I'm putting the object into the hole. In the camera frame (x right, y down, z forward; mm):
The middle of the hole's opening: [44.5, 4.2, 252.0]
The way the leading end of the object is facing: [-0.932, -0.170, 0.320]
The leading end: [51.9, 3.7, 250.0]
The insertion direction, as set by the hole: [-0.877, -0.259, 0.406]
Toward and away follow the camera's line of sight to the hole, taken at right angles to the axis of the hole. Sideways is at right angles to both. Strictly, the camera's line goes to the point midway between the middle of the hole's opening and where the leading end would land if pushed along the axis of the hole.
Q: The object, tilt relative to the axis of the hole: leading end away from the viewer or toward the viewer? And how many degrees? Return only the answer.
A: Toward, 5°

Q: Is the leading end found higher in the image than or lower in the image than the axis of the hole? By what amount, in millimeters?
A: Higher, 2.5 mm

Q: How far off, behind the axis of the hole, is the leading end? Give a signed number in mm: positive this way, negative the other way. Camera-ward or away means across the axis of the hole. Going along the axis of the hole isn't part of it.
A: 1.2

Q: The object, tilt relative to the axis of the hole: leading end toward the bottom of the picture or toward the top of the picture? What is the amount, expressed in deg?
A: Down, 6°
